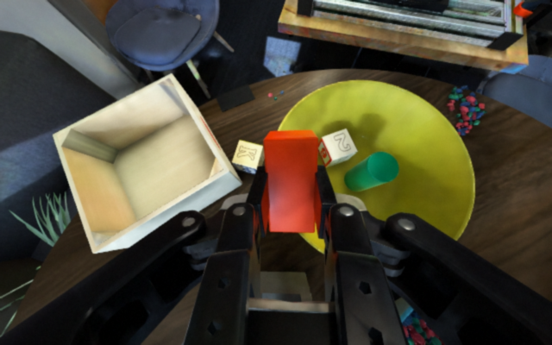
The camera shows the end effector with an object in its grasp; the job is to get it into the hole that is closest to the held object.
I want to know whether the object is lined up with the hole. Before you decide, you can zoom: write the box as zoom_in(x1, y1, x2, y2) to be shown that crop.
zoom_in(110, 5, 450, 345)
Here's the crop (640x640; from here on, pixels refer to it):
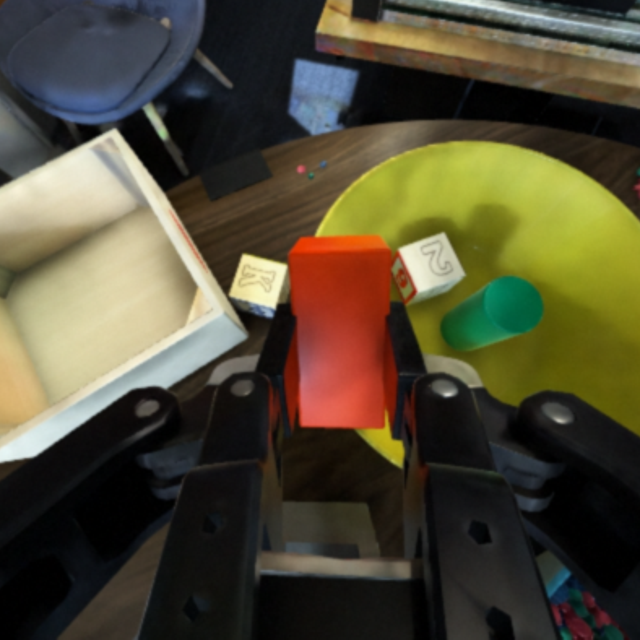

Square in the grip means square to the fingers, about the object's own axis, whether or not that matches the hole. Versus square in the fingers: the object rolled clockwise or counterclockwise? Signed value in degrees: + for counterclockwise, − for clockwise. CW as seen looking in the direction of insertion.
-1
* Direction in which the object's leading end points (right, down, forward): [0.04, 0.93, 0.35]

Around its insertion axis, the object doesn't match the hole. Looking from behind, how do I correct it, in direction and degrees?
Counter-clockwise by 4°
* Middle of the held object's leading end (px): [341, 403]
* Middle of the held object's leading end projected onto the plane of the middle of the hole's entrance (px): [341, 569]
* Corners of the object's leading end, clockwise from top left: [307, 382], [377, 382], [385, 430], [298, 428]
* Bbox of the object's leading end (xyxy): [298, 382, 385, 430]
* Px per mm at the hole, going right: 2.7
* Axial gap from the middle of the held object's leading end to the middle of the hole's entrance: 60.1 mm

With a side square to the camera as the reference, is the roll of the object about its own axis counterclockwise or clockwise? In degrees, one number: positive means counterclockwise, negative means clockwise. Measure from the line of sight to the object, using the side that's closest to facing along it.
0

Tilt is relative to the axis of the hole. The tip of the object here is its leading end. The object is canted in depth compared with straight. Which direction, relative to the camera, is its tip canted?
Away from the camera

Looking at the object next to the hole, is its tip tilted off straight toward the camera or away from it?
Its tip is tilted off away from the camera.
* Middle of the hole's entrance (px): [320, 568]
